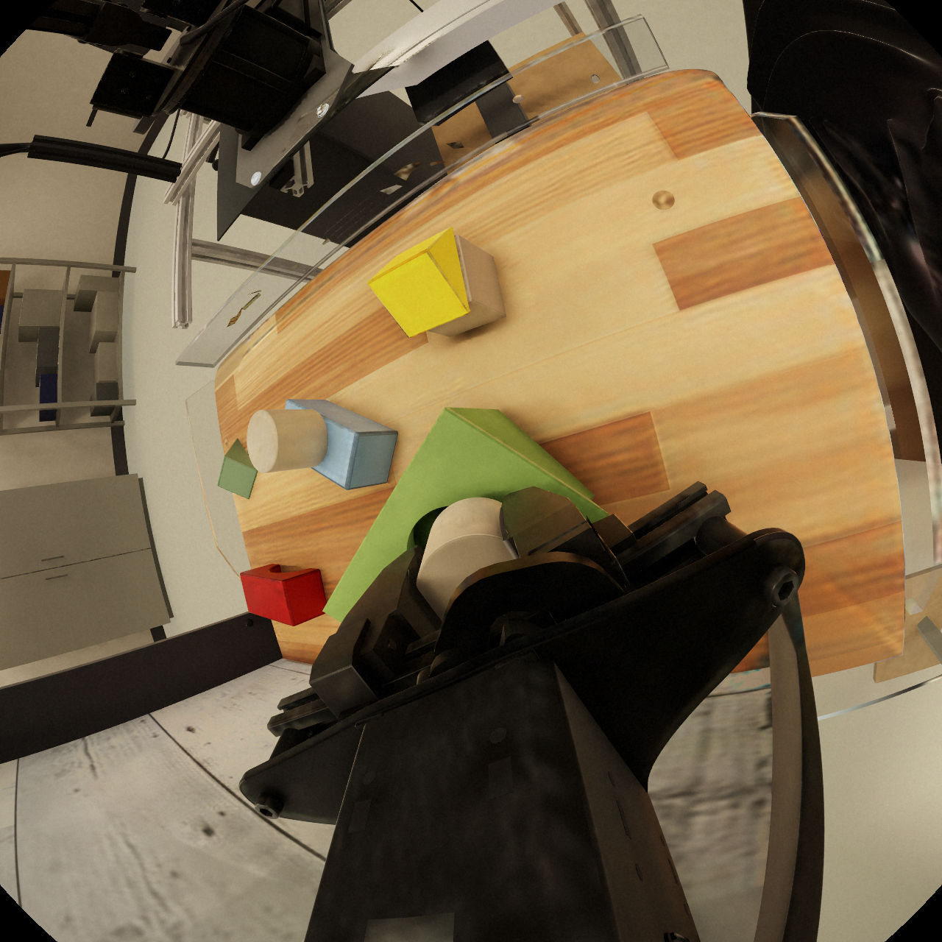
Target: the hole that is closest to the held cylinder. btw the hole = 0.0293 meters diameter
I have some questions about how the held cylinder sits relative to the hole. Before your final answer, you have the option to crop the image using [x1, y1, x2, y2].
[320, 430, 600, 710]
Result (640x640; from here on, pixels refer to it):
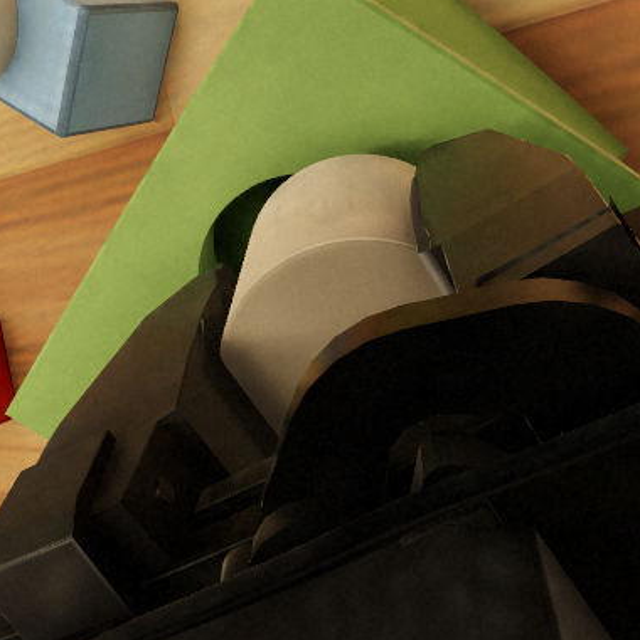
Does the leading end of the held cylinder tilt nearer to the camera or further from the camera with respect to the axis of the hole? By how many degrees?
4° nearer
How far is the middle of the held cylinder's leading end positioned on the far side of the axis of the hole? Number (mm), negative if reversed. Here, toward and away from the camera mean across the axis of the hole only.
-5.1
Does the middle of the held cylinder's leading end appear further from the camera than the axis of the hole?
No
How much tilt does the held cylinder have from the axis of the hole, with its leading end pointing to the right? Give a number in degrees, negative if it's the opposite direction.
1
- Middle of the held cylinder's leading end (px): (361, 260)
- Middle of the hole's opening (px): (306, 279)
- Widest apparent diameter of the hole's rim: 218 px
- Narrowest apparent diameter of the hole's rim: 203 px
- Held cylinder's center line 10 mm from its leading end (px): (362, 293)
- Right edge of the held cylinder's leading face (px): (474, 261)
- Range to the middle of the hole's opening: 13.3 cm
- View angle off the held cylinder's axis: 22°
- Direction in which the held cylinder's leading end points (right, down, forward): [0.01, -0.22, 0.98]
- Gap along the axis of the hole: 7.6 mm
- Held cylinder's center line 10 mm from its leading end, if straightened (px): (363, 287)
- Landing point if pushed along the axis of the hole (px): (360, 243)
